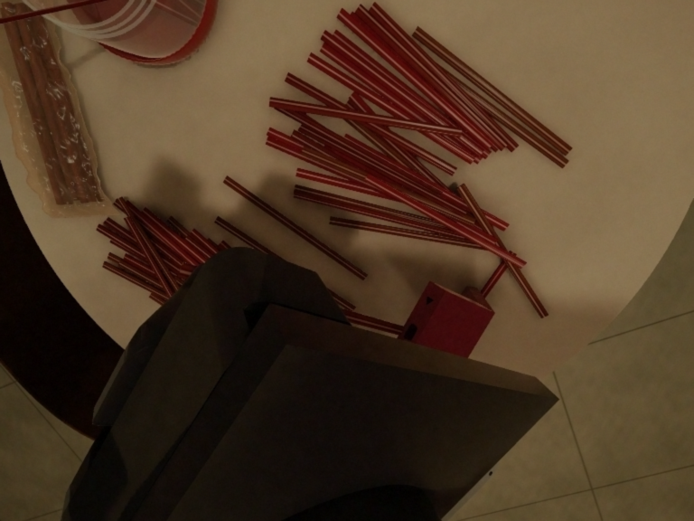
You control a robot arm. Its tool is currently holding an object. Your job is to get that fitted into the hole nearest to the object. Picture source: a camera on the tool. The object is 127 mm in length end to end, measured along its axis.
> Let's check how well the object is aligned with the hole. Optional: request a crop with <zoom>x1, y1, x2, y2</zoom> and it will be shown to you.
<zoom>350, 280, 450, 380</zoom>
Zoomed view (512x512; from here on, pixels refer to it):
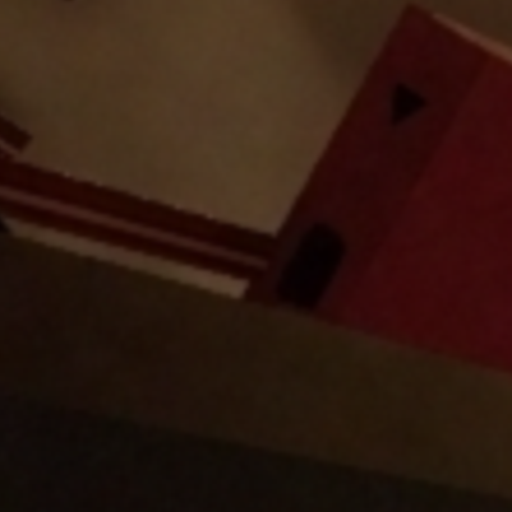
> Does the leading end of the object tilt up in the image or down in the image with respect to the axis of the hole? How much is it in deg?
0 degrees
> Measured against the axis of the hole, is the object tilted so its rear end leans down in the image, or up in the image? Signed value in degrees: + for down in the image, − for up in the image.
0
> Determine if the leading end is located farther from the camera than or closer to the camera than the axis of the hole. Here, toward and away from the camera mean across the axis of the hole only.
Farther
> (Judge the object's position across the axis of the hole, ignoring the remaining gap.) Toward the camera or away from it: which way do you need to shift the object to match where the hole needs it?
Toward
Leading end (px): (265, 259)
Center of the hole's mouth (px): (310, 269)
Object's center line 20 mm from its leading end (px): (147, 226)
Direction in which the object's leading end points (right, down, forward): [0.74, 0.30, 0.61]
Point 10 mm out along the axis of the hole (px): (253, 252)
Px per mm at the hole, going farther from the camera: 7.0
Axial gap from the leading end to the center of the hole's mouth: 2 mm
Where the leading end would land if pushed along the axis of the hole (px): (276, 262)
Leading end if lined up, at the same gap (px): (299, 266)
